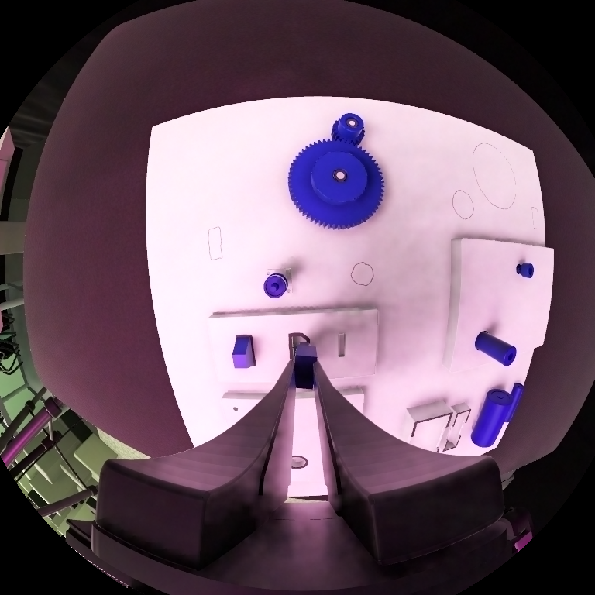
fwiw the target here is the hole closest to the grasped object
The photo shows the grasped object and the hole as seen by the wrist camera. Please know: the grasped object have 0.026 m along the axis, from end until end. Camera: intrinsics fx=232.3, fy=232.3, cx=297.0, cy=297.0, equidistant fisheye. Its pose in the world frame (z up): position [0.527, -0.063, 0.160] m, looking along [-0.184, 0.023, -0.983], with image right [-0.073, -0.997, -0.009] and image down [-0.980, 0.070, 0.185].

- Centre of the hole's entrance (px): (299, 348)
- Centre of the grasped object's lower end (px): (304, 353)
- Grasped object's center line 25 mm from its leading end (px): (304, 371)
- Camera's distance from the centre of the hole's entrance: 15.7 cm
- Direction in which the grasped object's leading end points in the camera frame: [0.03, -0.17, 0.98]
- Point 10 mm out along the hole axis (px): (299, 355)
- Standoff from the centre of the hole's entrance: 4 mm
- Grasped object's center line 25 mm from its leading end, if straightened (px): (305, 372)
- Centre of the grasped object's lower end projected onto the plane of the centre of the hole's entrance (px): (304, 351)
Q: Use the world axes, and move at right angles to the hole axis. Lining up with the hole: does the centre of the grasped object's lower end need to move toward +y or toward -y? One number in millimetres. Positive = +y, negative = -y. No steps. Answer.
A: 3
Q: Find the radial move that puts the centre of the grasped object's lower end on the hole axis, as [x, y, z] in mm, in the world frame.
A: [2.4, 3.0, 0.0]
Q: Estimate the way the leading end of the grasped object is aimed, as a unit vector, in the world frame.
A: [-0.02, -0.02, -1.00]
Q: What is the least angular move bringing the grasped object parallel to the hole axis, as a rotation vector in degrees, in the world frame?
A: [1, -1, 0]
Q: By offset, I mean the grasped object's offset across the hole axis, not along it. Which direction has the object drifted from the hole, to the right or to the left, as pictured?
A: It has drifted to the right.
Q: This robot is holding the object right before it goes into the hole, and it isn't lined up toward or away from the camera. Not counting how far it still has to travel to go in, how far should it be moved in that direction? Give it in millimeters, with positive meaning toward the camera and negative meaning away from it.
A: +2 mm
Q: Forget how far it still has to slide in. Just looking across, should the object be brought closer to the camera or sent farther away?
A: closer
